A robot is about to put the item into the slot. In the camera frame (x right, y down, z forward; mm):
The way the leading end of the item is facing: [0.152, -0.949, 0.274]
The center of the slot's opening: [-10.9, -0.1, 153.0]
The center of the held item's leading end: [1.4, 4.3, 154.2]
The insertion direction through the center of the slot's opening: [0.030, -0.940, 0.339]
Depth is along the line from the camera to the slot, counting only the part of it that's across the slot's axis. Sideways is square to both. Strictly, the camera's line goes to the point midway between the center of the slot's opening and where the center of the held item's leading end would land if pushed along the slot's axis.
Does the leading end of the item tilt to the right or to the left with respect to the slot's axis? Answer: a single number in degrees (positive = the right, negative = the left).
6.9
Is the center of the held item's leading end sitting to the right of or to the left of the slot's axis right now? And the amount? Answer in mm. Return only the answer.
right, 12.5 mm
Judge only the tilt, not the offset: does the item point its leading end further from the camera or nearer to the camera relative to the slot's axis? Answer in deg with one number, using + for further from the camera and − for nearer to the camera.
-4.0
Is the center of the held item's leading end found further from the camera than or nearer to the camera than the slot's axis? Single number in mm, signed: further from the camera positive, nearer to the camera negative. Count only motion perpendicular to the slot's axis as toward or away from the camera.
2.1
